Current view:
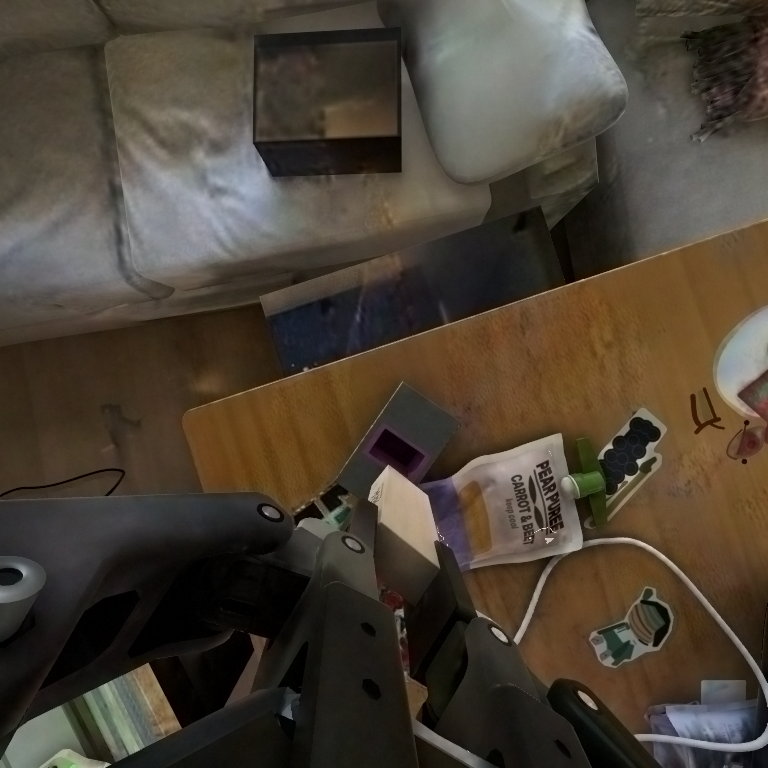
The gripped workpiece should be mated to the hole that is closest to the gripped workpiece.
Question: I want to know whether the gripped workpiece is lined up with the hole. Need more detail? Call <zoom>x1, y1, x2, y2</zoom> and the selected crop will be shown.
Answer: <zoom>290, 360, 530, 600</zoom>
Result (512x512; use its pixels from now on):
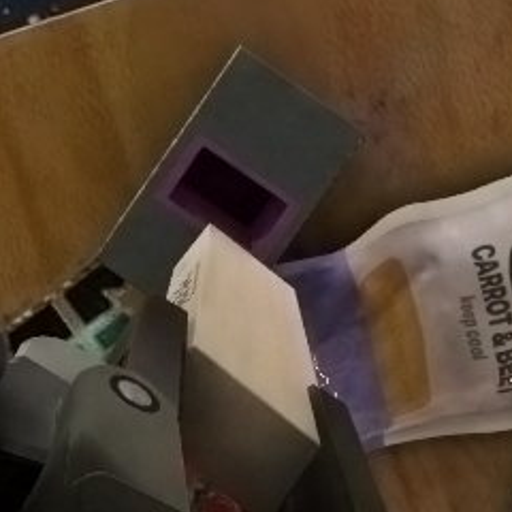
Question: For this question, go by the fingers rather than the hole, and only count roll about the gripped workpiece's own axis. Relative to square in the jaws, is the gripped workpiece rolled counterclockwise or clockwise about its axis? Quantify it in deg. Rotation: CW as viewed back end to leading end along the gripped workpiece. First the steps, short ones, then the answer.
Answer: Across its leading end, its midline runs from (191, 245) to (276, 312)
Square in the fingers, that would run from (187, 250) to (280, 307)
So it's rolled about 7° clockwise
Answer: Clockwise, 7 degrees
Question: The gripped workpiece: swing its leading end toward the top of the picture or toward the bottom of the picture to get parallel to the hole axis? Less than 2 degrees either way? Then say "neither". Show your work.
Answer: Leading end at (234, 278)
50 mm back along its center line: (234, 367)
If it were straight, that would be at (236, 365)
The difference has a component of 1.8 px toward the bottom of the picture
At about 6.01 px/mm, that's 1.8 / 6.01 = 0.3 mm
Its back end leans asin(0.3 / 50) = 0° that way
Answer: neither
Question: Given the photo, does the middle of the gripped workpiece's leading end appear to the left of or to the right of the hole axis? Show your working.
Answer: Leading end at (234, 278), hole at (227, 201)
Gap along the axis ≈ 40.4 mm
Pushed straight in, it lands at (233, 237)
Its miss has a component of 5.3 px right
Scale that way ≈ 3.57 px/mm
Offset = 5.3 / 3.57 = 1.5 mm
Answer: Right
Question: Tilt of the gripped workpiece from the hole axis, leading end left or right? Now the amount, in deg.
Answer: Right, 1 degree
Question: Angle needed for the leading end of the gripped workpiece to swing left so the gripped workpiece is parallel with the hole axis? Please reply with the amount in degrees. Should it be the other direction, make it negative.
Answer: +1
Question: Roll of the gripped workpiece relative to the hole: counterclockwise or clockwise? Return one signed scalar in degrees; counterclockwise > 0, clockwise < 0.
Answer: -4
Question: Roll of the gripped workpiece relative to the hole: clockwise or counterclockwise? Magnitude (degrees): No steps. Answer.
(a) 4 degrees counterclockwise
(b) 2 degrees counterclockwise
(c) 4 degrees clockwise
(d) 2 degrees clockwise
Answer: c
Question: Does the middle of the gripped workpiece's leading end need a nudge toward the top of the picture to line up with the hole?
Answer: Yes
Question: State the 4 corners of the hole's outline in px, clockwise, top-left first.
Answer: (203, 145), (288, 204), (252, 257), (167, 197)
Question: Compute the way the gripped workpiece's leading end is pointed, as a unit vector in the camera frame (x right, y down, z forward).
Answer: [0.04, -0.01, 1.00]
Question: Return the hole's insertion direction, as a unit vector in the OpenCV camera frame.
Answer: [0.03, 0.00, 1.00]
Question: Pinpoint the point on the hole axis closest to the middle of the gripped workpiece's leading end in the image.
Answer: (227, 234)
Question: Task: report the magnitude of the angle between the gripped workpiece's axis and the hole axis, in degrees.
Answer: 1 degree
